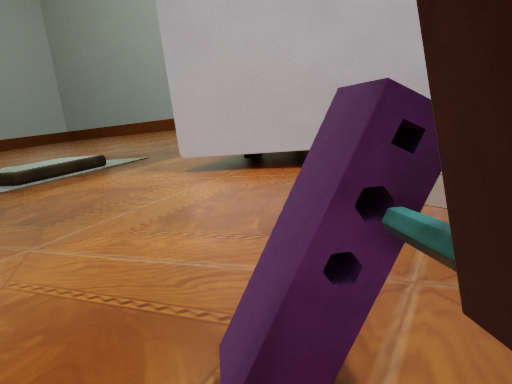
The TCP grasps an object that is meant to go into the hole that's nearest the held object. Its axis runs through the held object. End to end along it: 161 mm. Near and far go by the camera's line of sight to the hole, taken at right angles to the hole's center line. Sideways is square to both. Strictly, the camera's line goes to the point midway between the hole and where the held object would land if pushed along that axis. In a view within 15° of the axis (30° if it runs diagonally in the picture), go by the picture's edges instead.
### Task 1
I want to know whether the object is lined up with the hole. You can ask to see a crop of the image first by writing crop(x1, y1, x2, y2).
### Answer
crop(310, 150, 460, 300)
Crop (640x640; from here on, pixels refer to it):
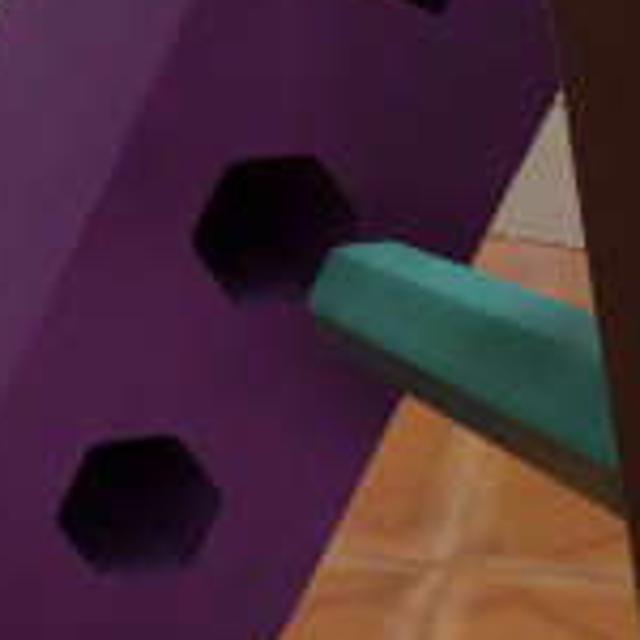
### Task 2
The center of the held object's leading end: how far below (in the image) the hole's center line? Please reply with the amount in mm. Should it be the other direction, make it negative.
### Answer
1.0
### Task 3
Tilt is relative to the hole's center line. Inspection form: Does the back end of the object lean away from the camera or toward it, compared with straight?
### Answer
The back end leans 7° toward the camera.
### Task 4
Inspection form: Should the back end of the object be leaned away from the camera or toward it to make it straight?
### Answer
The back end should be leaned 7° away from the camera.
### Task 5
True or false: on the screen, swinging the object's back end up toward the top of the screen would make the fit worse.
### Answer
True
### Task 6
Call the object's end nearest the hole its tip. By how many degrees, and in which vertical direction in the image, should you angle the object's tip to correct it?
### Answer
2° up
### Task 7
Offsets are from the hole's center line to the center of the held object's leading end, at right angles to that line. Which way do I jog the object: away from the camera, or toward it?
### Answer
toward
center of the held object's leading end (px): (365, 298)
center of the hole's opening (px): (276, 232)
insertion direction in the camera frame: [-0.11, -0.19, 0.98]
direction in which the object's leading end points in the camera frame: [-0.01, -0.10, 1.00]
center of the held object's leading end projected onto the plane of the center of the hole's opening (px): (298, 259)
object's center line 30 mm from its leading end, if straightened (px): (611, 438)
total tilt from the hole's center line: 8°
